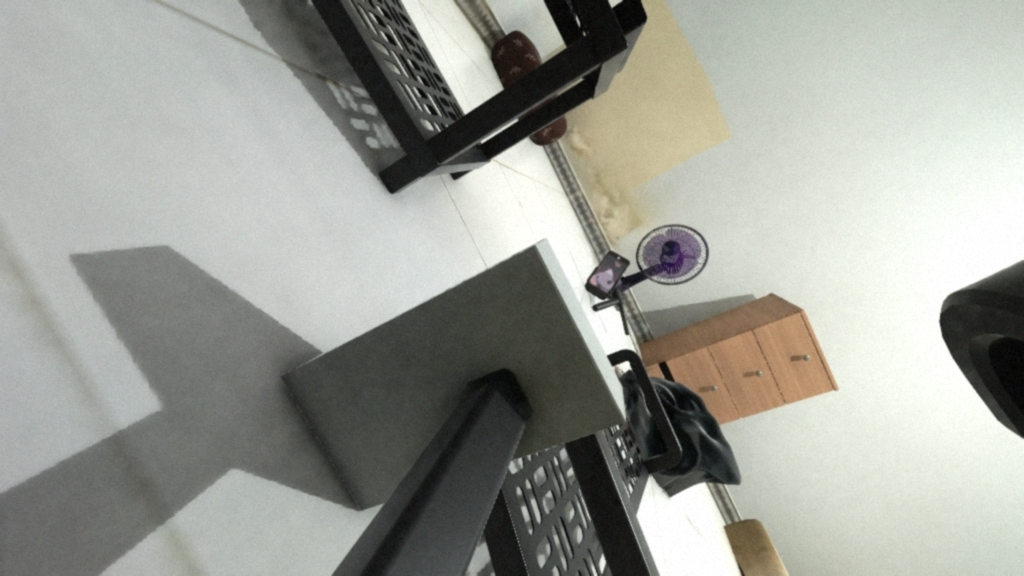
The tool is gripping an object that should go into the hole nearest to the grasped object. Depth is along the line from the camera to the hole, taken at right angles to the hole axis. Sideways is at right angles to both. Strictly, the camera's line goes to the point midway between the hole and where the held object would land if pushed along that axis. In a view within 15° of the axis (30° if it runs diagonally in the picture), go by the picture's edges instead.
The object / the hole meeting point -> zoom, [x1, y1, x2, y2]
[330, 286, 620, 576]
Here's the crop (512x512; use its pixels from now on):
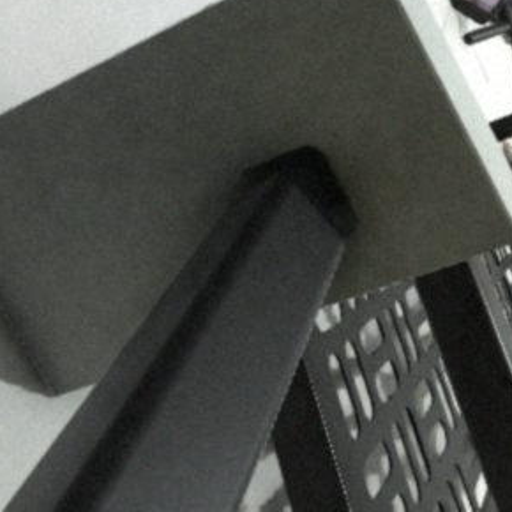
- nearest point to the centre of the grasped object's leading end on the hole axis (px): (288, 218)

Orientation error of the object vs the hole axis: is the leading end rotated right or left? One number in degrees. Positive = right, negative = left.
1
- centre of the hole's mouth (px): (296, 203)
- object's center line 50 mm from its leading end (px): (182, 407)
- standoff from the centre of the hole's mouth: 7 mm
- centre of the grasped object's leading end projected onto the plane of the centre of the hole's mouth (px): (293, 210)
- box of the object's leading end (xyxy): [219, 163, 353, 284]
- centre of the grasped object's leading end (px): (285, 225)

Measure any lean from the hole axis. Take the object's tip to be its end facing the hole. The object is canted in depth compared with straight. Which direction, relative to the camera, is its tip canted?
Toward the camera

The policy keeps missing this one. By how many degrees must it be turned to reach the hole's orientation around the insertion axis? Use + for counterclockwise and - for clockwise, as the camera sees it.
-11°

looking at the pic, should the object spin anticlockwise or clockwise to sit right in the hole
clockwise

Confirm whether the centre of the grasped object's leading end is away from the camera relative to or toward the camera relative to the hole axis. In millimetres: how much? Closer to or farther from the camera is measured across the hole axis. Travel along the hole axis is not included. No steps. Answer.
away, 2 mm

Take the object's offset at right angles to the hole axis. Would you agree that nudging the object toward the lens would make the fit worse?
No
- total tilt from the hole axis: 4°
